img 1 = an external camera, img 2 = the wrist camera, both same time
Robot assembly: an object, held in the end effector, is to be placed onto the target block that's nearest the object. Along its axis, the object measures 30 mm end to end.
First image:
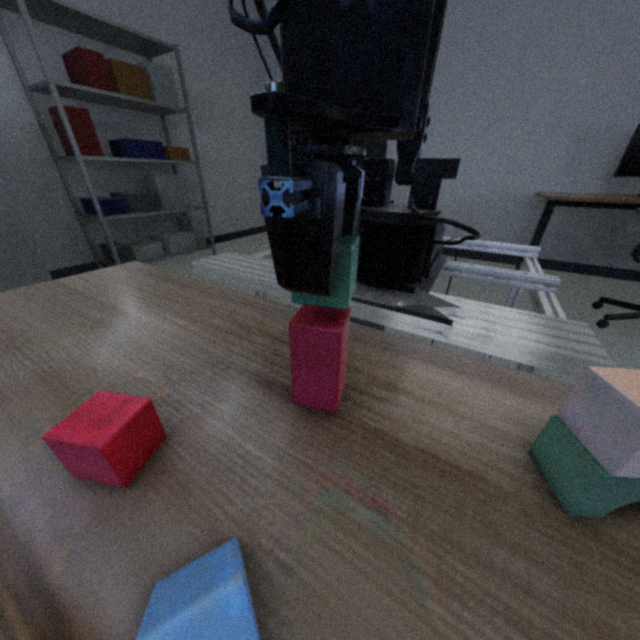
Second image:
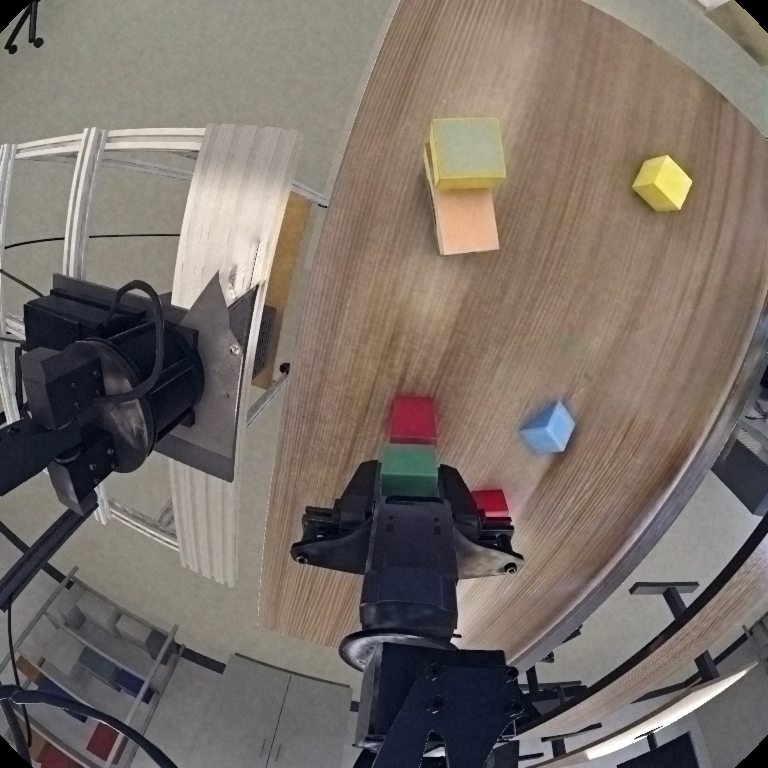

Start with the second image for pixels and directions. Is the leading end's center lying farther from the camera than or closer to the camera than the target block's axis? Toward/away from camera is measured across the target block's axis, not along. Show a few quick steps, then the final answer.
The second image: leading end at (408,464), target block at (412,456)
The first image: leading end at (325,295), target block at (321,314)
Let g be the gap along the axis, d the offset away from the second image's camera, and s the offset to the right in the second image
s ≈ -2.0 mm
In the second image it looks 4.6 mm out along the axis: 0.55 g + 0.84 d + 0.01 s = 4.6
In the first image it looks 10.3 mm out along the axis: 0.88 g + 0.11 d - 0.46 s = 10.3
Solving: g = 10.9 mm, d = -1.6 mm
So: Closer
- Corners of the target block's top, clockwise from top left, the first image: (304,300), (351,306), (342,330), (287,322)
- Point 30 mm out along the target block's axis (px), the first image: (322,261)
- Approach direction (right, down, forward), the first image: [-0.01, 0.87, 0.49]
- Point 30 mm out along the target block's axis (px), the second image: (411,486)
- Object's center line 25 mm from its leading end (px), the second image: (408,490)
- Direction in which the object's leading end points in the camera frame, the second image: [0.07, -0.37, 0.92]
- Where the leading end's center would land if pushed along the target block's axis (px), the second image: (409,454)
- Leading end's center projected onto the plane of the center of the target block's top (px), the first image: (325,312)
